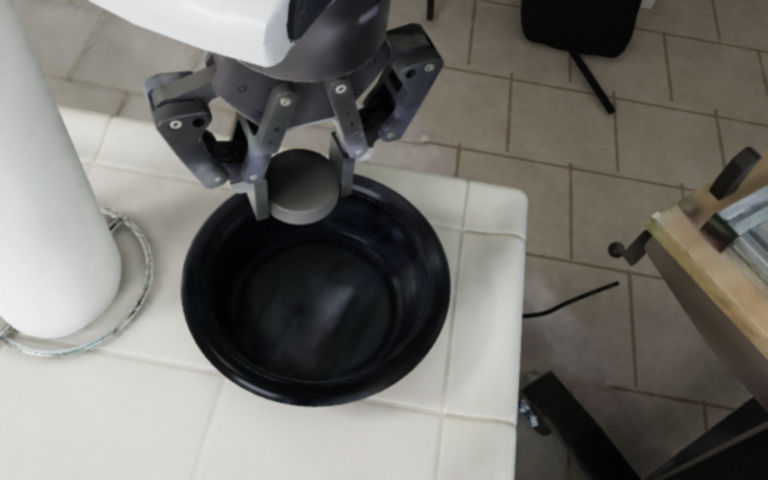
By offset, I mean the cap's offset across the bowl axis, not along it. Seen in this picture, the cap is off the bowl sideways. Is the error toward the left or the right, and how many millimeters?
Toward the left, 11 mm

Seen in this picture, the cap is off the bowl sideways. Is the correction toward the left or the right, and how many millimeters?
Toward the right, 11 mm

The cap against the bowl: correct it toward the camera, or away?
toward the camera

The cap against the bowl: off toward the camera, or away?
away
